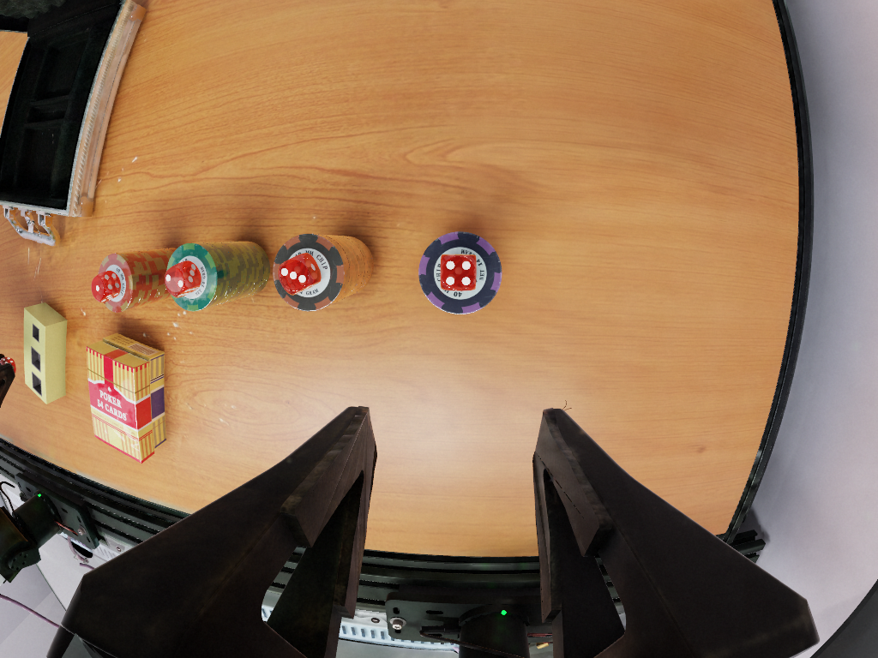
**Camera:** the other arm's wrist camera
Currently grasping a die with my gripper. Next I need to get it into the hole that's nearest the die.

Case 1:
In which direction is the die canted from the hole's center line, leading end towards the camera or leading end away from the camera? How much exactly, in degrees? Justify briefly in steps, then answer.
If it were straight, the die would be seen about 66° from end-on
It's seen about 63° from end-on
Its back end leans 66 - 63 = 3° towards the camera, so its leading end points away from the camera
Final answer: Away, 3°
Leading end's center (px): (13,366)
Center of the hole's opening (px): (35,359)
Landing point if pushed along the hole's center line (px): (35,357)
